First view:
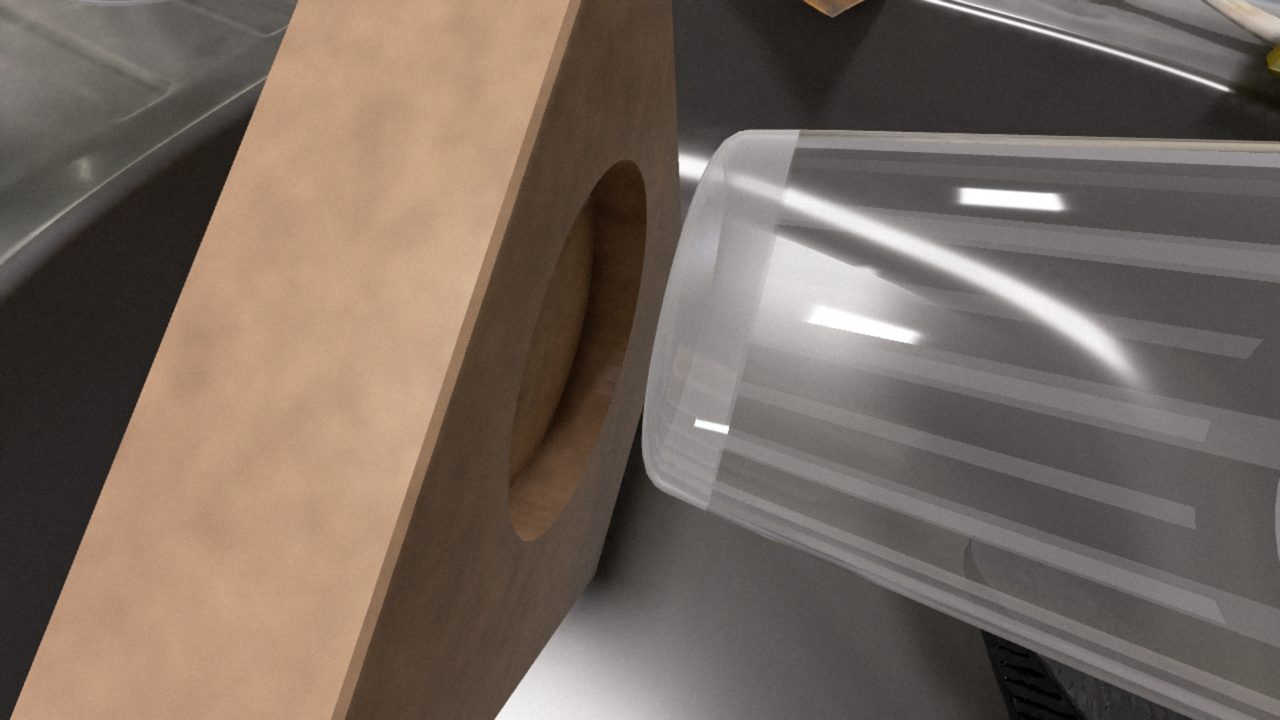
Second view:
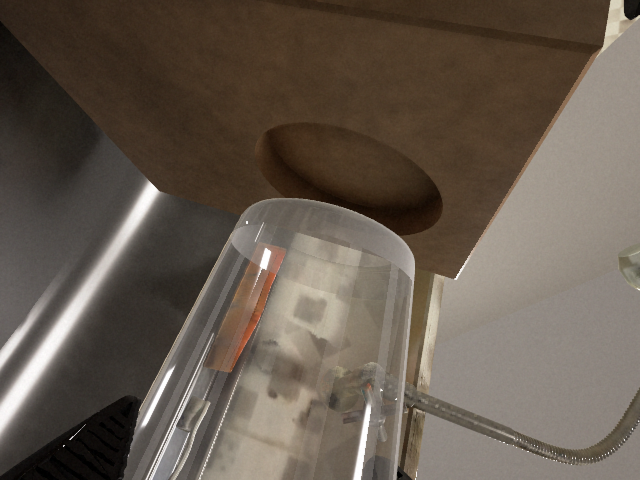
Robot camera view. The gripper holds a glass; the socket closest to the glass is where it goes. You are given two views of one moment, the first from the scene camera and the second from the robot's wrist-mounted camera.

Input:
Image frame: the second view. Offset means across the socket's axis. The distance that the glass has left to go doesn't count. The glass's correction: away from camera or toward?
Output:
Toward the camera.

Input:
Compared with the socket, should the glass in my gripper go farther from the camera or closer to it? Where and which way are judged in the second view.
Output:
It should go closer to the camera.

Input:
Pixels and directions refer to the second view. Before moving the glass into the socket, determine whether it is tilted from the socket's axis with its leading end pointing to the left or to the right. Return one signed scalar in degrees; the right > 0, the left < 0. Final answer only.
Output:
-4
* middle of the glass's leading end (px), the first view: (688, 314)
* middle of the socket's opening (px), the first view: (594, 353)
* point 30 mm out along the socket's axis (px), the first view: (758, 398)
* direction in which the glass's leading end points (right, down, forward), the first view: [-0.95, -0.24, 0.21]
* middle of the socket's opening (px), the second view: (344, 188)
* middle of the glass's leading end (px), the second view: (328, 237)
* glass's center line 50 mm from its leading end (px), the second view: (287, 378)
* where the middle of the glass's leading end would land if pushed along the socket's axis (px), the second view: (341, 203)
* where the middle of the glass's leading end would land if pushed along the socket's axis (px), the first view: (613, 295)

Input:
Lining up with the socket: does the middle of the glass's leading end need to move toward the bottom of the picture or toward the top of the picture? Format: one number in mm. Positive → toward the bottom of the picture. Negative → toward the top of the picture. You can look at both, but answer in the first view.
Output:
+11
